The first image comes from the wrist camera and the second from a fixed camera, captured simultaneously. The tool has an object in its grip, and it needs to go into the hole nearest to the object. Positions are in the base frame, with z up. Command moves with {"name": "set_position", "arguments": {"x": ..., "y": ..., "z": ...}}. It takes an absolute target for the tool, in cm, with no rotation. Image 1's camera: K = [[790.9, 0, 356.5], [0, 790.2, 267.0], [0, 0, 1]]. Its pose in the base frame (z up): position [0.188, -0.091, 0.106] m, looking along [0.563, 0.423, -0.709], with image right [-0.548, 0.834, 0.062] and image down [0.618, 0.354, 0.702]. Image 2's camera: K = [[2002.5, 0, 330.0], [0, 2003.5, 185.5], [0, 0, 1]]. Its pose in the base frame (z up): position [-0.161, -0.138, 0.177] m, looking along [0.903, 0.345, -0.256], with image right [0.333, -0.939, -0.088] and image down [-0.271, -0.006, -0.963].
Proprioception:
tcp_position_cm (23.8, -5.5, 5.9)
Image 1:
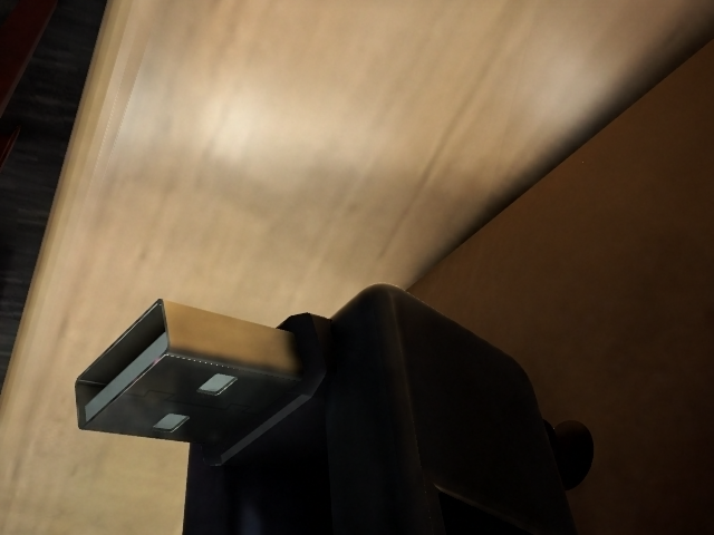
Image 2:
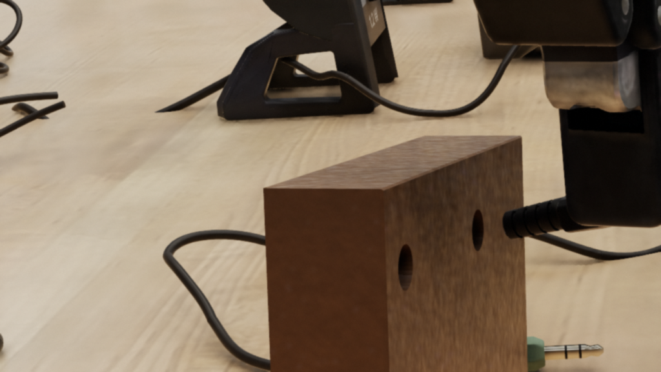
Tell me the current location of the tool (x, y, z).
(23.8, -5.5, 5.9)
